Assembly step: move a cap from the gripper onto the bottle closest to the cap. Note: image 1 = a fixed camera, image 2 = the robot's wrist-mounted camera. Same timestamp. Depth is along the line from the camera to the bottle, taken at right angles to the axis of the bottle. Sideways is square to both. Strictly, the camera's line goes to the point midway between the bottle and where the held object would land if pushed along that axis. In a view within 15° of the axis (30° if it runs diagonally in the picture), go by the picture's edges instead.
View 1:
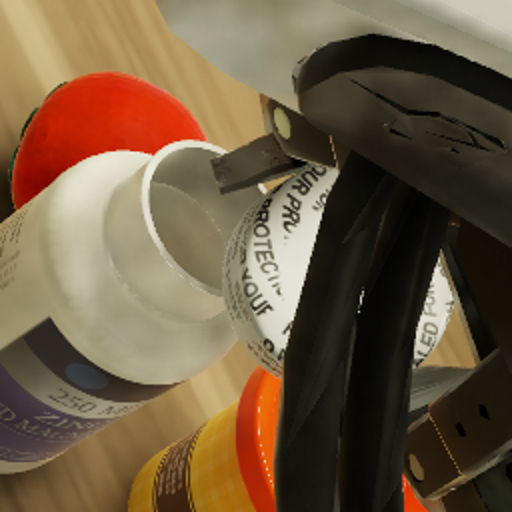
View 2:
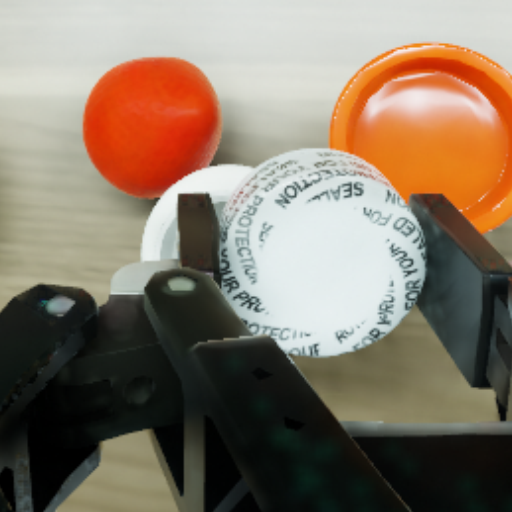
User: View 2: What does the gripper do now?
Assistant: Swing the cap's rear end 8 deg left and 26 deg up in the image, pivoting on its leading end. Shift the cap 20 mm left and 7 mm down in the image. Then push it straight on.
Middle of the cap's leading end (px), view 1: (321, 284)
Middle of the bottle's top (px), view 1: (214, 218)
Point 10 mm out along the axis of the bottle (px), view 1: (248, 195)
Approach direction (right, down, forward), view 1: [-0.67, 0.40, 0.62]
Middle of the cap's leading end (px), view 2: (311, 230)
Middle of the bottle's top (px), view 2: (221, 260)
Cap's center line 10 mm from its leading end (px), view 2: (319, 253)
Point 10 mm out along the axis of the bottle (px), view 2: (217, 263)
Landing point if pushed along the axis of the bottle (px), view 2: (310, 229)
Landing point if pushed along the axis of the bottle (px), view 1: (291, 302)
